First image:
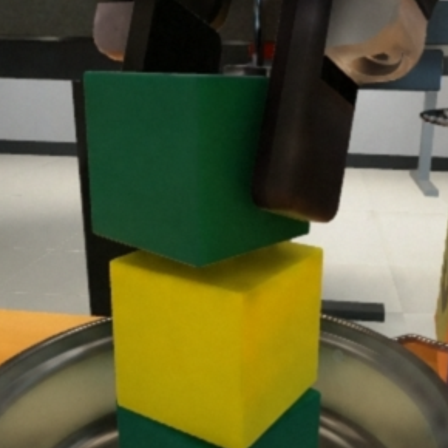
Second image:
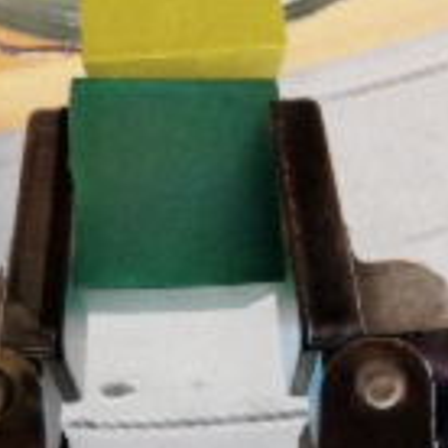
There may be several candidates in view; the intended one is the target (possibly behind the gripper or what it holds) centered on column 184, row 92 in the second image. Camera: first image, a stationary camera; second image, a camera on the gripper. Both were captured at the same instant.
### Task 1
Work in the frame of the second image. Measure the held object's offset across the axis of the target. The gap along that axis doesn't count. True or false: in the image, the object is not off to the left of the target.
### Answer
False
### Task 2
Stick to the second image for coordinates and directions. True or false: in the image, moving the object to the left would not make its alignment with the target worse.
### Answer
False
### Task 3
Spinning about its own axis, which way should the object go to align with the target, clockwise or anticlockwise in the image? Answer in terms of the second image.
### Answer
It should go anticlockwise.
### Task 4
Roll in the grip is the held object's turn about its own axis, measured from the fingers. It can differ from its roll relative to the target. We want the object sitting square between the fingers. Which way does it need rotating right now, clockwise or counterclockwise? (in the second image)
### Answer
It needs rotating counterclockwise, by 11°.
